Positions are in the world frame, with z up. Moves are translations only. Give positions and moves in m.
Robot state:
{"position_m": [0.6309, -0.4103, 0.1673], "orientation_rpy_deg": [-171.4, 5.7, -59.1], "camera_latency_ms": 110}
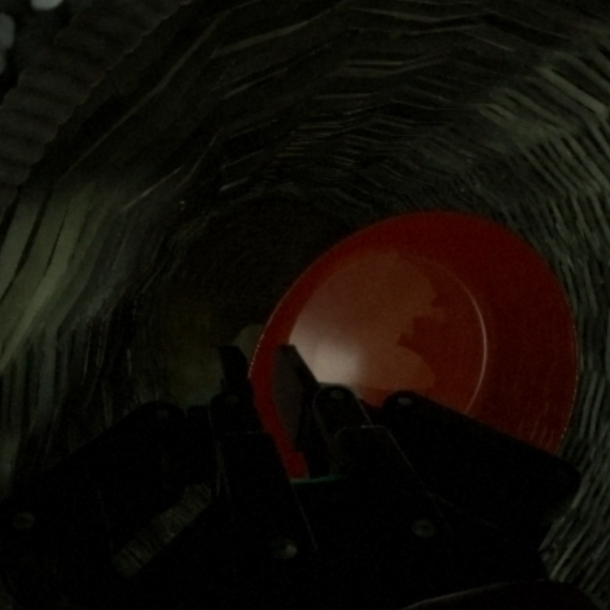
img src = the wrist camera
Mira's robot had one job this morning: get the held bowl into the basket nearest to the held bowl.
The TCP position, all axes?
[0.6309, -0.4103, 0.1673]

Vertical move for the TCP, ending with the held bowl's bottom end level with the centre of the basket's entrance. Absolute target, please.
[0.6309, -0.4103, 0.1320]
